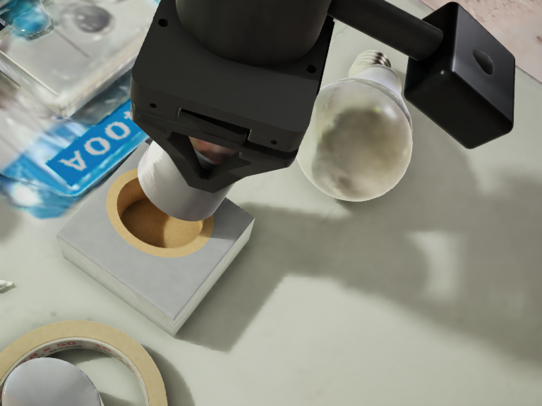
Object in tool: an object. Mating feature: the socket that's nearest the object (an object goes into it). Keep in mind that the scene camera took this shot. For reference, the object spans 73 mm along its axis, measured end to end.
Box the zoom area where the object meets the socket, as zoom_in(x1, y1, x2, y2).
zoom_in(80, 70, 320, 310)
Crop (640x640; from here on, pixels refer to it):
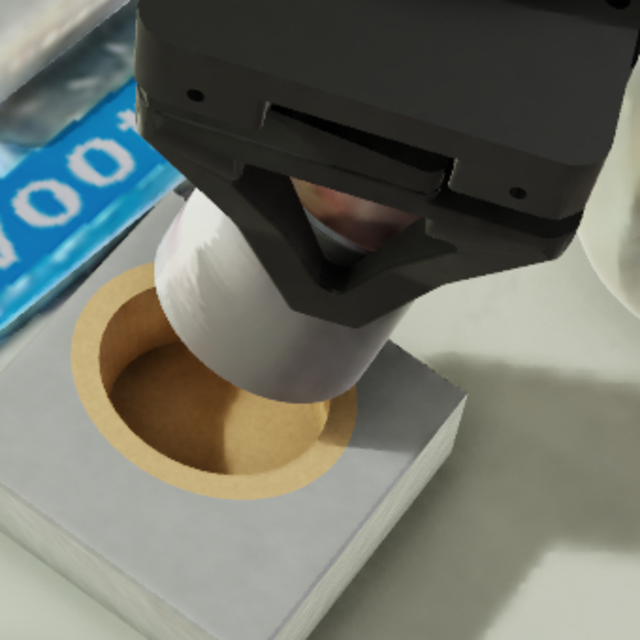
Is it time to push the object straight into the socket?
No. Tilt the object's rear end 17° left, pivoting on its leading end. Shift the object 10 mm left and 9 mm to the near side. Then push it straight in.
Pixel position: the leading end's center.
[263, 304]
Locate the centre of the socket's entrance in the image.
[214, 376]
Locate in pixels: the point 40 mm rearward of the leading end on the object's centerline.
[328, 214]
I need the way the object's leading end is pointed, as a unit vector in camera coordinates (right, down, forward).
[-0.41, 0.41, 0.82]
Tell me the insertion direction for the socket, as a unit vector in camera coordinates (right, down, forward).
[-0.13, 0.42, 0.90]
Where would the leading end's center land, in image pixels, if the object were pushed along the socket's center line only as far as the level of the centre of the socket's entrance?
[262, 336]
